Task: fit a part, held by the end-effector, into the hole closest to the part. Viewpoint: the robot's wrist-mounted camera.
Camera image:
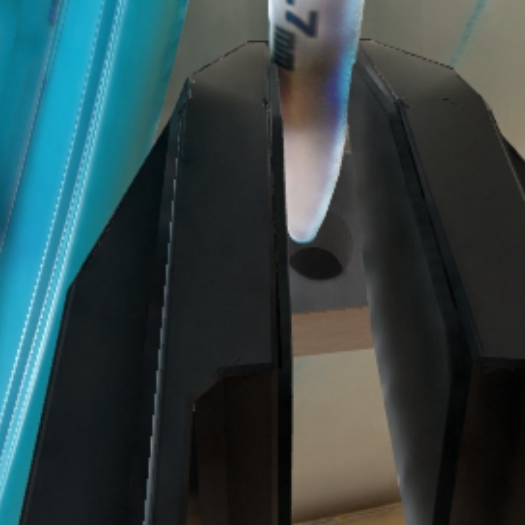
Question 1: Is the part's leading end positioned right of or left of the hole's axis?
left
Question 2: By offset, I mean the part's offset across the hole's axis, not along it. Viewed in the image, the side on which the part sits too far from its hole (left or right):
Left
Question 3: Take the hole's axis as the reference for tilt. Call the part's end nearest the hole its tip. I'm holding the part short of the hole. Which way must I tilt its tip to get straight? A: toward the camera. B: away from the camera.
B
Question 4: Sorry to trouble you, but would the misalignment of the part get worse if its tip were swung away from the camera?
No
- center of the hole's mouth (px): (318, 243)
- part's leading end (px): (302, 233)
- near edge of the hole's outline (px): (314, 280)
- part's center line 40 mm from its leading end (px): (315, 41)
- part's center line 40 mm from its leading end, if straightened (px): (310, 117)
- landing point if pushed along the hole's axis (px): (301, 241)
